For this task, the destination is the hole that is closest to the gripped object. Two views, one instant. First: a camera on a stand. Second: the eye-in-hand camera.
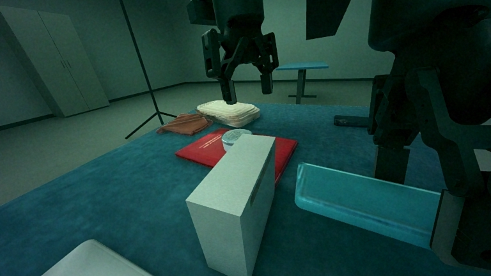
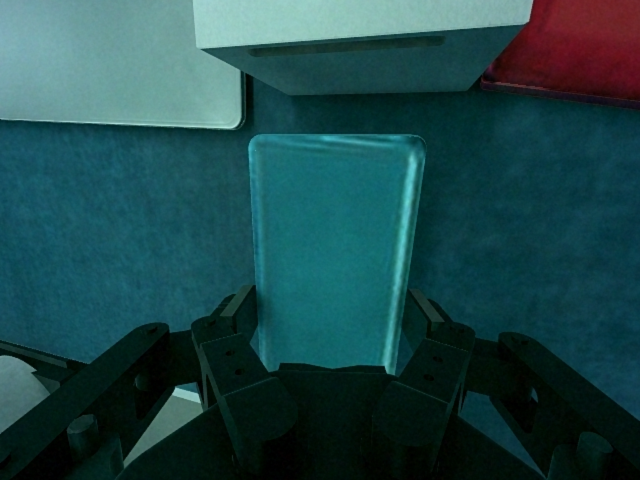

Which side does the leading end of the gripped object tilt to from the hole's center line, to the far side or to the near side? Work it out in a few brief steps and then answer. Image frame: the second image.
Leading end at (334, 133)
50 mm back along its center line: (334, 246)
If it were straight, that would be at (329, 249)
The difference has a component of 2.5 px to the far side
At about 0.67 px/mm, that's 2.5 / 0.67 = 3.7 mm
Its rear end leans asin(3.7 / 50) = 4° that way, so its leading end points to the near side
=> near side
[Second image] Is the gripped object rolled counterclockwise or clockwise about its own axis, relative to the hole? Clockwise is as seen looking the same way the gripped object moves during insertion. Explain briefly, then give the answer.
Across its leading end, its midline runs from (253, 134) to (417, 131)
Matched to the hole, that would run from (260, 133) to (421, 132)
So it's rolled about 15° clockwise
=> clockwise
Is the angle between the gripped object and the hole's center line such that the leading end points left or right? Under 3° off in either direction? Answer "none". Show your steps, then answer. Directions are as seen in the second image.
Leading end at (334, 133)
50 mm back along its center line: (334, 246)
If it were straight, that would be at (329, 249)
The difference has a component of 4.3 px right
At about 2.17 px/mm, that's 4.3 / 2.17 = 2.0 mm
Its rear end leans asin(2.0 / 50) = 2° that way, so its leading end points left
=> none
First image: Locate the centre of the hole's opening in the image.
(263, 173)
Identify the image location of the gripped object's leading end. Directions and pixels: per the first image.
(296, 179)
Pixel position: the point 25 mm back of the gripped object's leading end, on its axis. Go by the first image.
(326, 186)
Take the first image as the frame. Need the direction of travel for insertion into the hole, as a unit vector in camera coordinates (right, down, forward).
[-0.93, -0.10, 0.34]
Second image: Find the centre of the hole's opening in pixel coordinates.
(338, 47)
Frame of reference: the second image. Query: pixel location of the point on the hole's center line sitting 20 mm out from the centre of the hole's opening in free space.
(335, 105)
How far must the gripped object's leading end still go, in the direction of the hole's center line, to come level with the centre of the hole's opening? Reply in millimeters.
30.3 mm
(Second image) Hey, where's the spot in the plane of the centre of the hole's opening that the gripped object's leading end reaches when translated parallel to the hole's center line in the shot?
(338, 47)
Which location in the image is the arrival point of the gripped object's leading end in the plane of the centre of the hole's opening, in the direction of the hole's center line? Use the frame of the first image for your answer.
(263, 173)
